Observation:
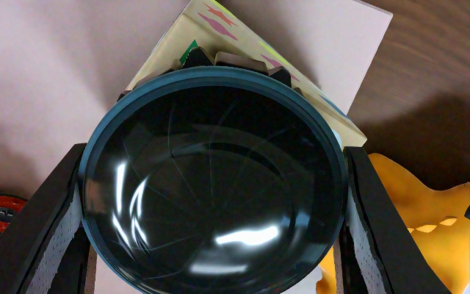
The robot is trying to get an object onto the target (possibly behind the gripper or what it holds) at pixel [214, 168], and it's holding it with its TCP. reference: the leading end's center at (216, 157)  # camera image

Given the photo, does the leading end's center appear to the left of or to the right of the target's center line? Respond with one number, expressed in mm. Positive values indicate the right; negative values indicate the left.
+0.5
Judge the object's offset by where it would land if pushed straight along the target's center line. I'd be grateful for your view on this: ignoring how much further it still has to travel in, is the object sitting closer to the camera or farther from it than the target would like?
closer
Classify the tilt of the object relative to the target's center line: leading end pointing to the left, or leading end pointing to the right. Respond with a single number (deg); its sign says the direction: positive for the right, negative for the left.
+1
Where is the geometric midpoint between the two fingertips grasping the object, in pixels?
(217, 168)
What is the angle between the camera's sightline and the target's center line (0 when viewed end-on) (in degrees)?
23°
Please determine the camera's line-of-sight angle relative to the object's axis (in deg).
22°
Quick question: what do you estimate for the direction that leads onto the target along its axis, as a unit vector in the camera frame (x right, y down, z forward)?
[-0.03, -0.36, 0.93]
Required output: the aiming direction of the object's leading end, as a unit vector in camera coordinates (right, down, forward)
[-0.01, -0.36, 0.93]
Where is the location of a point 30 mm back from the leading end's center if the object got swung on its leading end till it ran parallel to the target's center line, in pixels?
(216, 218)
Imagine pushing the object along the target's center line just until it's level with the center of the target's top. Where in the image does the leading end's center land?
(216, 148)
